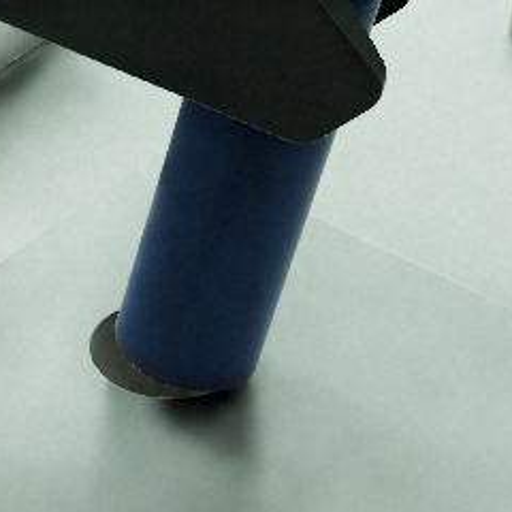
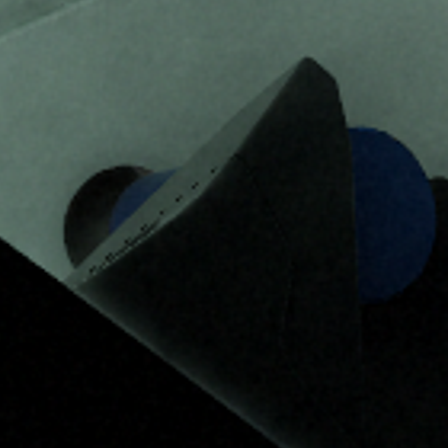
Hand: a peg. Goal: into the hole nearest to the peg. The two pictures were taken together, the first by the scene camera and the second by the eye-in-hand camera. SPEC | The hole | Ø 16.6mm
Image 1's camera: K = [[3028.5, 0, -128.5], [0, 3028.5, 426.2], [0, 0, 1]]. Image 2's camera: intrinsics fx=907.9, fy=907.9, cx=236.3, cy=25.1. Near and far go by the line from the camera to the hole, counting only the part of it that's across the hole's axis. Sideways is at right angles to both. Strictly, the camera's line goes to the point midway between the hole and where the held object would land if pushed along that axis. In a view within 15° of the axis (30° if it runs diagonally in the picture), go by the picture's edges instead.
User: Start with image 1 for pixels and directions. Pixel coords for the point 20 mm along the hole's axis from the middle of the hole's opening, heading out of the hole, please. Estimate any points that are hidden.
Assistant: (177, 198)
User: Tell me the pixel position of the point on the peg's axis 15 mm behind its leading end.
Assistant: (220, 236)
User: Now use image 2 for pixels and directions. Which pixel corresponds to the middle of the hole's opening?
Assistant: (125, 227)
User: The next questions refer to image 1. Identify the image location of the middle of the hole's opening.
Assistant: (167, 348)
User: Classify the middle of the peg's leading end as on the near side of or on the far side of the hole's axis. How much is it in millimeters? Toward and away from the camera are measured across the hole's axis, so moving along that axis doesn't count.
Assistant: 3.9 mm to the near side
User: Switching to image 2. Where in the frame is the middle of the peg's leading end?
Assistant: (162, 230)
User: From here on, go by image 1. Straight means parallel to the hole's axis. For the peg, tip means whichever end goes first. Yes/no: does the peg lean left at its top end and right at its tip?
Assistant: no
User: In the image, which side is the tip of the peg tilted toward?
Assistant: Left
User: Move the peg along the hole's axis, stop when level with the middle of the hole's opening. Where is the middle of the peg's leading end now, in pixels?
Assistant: (183, 371)
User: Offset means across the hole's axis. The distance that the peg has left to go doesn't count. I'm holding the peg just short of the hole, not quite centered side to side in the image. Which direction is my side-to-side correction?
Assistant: Leftward.
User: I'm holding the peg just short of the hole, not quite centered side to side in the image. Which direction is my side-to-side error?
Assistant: Rightward.
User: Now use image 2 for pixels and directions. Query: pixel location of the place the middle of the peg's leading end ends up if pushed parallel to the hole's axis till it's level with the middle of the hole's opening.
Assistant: (154, 227)
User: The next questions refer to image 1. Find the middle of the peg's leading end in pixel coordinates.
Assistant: (185, 347)
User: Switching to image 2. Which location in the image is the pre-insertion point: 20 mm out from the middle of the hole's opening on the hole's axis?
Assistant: (172, 252)
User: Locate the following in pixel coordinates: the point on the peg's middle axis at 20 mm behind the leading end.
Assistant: (227, 225)
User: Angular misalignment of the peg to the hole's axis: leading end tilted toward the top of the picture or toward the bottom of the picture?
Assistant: down
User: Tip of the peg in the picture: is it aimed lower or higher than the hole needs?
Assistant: lower
